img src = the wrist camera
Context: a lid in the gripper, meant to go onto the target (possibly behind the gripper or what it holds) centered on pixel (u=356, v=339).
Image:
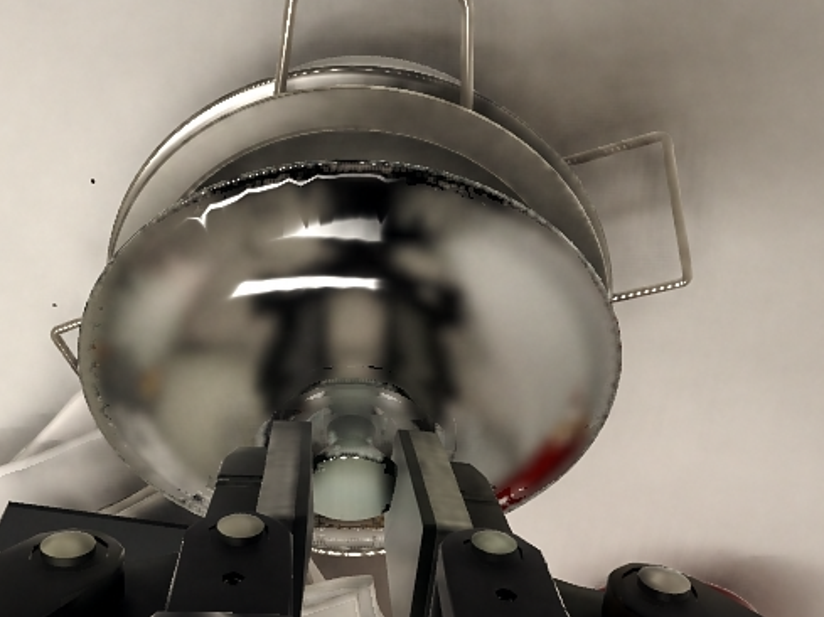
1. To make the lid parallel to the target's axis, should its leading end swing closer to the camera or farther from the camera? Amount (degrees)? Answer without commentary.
8° farther
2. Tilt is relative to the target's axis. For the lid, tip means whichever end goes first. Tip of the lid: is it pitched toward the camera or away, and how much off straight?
Toward, 8°
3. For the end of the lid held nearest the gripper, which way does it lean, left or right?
right
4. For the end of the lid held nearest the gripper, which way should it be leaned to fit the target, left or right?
left
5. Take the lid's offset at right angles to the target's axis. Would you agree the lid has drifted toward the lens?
No
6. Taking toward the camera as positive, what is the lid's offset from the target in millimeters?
-1.4 mm
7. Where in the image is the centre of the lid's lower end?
(351, 396)
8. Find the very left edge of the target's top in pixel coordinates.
(105, 319)
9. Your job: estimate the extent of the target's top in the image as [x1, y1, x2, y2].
[108, 86, 609, 515]
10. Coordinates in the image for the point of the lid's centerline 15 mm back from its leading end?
(350, 459)
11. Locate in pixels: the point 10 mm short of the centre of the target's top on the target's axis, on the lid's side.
(354, 369)
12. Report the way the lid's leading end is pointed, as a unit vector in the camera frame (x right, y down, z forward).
[-0.01, -0.70, 0.72]
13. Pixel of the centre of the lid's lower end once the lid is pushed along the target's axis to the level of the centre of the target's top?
(355, 345)
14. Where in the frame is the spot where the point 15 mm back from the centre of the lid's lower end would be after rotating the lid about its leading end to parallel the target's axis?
(346, 451)
